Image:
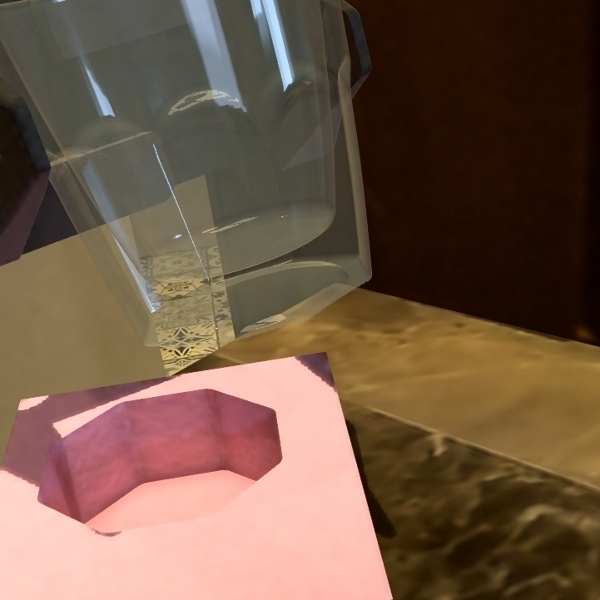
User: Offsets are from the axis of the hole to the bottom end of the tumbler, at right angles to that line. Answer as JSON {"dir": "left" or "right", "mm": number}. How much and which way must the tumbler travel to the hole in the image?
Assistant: {"dir": "left", "mm": 33.6}

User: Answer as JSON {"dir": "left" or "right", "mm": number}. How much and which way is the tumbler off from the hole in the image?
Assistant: {"dir": "right", "mm": 33.6}

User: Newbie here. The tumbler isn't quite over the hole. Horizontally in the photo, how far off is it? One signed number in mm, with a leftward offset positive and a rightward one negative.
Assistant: -33.6 mm

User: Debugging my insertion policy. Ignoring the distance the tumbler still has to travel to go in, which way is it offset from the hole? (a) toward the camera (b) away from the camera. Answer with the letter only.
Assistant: a

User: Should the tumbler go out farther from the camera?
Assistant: Yes

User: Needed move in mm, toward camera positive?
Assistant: -19.6 mm

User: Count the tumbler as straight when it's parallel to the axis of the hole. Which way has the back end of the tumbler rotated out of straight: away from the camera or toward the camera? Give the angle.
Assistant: Away from the camera, 9°

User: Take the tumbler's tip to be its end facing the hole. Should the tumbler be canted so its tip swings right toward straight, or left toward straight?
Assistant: Left

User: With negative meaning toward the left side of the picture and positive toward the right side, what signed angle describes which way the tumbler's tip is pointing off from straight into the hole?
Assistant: +8°

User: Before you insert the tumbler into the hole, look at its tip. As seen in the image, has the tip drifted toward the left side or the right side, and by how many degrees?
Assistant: The right side, 8 degrees
